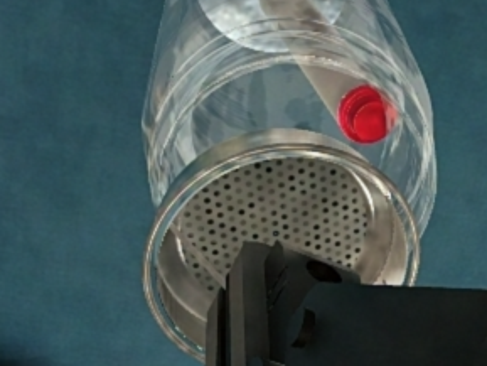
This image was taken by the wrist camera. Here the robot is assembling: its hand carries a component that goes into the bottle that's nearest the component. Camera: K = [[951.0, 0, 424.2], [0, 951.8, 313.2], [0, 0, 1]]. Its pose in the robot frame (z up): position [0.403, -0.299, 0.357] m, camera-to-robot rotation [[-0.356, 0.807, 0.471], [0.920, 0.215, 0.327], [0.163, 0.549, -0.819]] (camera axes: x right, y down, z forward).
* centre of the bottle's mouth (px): [297, 190]
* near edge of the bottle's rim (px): [286, 64]
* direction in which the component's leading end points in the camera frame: [-0.27, -0.59, 0.76]
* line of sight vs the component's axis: 33°
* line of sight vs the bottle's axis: 26°
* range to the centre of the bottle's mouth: 20.2 cm
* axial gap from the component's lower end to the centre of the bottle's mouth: 16 mm
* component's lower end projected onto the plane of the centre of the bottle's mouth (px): [273, 195]
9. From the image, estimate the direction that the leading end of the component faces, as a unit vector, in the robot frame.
[-0.02, -0.13, -0.99]
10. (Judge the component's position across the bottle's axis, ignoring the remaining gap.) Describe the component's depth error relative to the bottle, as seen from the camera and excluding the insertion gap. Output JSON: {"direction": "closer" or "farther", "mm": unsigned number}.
{"direction": "farther", "mm": 1}
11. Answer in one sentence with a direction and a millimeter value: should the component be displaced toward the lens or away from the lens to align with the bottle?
It should be displaced 1 mm toward the lens.
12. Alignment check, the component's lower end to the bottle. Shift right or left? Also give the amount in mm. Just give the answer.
right, 5 mm
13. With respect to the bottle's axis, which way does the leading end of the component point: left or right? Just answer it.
left
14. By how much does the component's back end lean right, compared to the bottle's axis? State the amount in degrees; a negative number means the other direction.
6
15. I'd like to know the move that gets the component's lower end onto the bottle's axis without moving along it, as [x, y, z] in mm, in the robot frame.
[-2.6, 4.5, 0.0]
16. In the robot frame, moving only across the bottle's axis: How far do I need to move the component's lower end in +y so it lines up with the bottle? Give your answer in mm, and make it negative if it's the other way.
5
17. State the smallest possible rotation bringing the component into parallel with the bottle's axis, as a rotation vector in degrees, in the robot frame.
[7, -1, 0]
